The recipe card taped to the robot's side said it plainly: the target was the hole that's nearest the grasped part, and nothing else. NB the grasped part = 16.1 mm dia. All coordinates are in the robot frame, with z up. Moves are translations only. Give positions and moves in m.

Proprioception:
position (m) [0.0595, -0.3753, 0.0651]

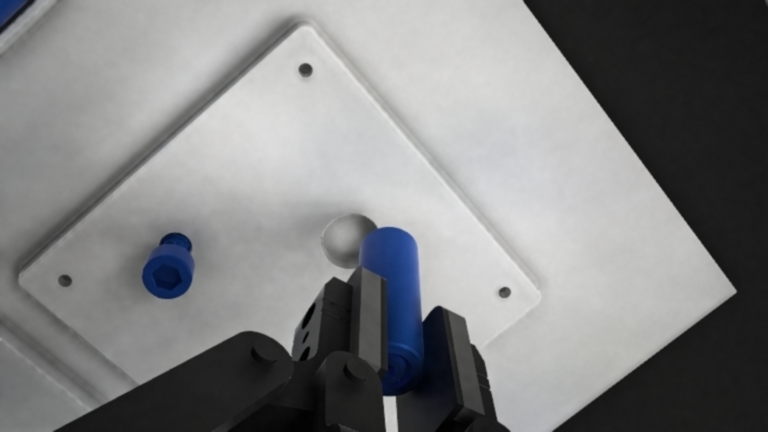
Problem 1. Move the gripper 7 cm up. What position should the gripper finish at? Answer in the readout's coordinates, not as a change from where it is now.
[0.0595, -0.3753, 0.1351]
